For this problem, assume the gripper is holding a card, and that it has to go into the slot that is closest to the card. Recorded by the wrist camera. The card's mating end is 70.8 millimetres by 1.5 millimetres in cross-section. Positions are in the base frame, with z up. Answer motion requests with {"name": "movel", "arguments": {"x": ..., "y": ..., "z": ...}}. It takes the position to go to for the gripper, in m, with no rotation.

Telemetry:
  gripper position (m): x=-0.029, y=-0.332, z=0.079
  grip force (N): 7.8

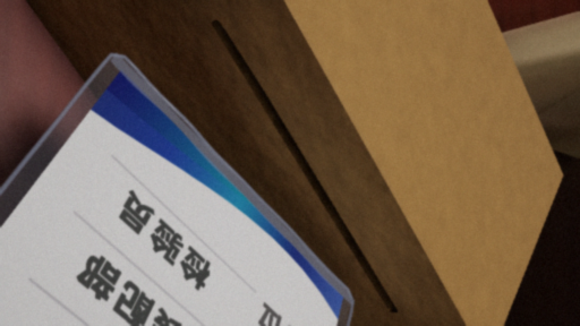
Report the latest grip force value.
7.8 N
